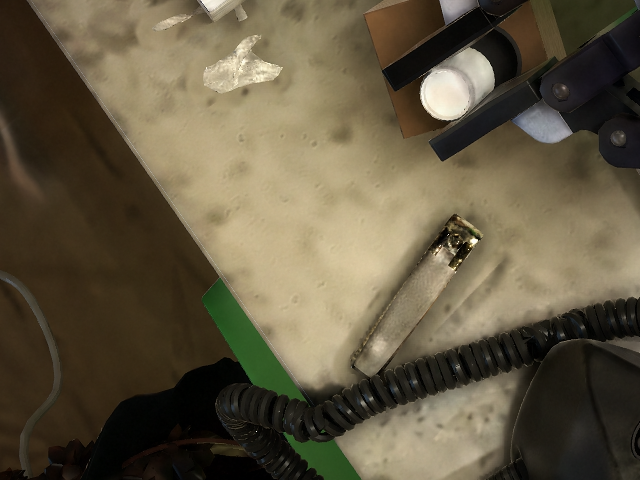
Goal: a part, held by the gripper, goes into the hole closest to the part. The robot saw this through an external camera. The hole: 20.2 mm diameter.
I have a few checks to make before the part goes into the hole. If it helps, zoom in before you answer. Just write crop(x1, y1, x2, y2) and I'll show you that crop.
crop(400, 0, 550, 150)
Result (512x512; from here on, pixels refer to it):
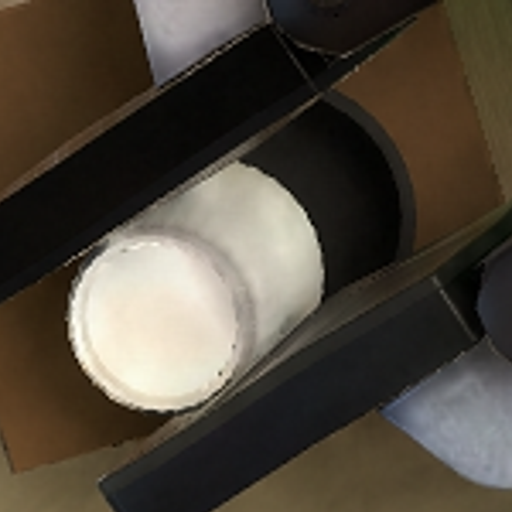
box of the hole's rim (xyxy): [166, 92, 400, 331]

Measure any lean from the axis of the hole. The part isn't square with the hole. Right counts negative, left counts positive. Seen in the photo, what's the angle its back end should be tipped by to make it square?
-2°

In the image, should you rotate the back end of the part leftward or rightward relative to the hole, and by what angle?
Rightward, 2°
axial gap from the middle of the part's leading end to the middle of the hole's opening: 7.9 mm
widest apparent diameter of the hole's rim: 245 px
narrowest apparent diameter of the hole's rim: 230 px
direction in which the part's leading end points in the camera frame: [0.32, -0.30, 0.90]

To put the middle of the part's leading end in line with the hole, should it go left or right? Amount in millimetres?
3.6 mm right

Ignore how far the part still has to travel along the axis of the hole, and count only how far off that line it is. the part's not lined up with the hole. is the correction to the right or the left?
to the right
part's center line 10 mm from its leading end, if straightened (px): [191, 292]

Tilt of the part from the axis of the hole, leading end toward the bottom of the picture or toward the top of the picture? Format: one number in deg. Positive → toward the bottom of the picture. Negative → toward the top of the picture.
-1
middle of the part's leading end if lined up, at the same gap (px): [262, 232]
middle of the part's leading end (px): [218, 266]
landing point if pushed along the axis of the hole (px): [239, 246]
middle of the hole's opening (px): [283, 212]

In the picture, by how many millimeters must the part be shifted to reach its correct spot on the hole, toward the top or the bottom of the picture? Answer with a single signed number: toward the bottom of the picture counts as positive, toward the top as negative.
-3.1 mm

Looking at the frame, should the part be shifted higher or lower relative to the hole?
Higher
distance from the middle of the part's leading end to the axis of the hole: 4.7 mm
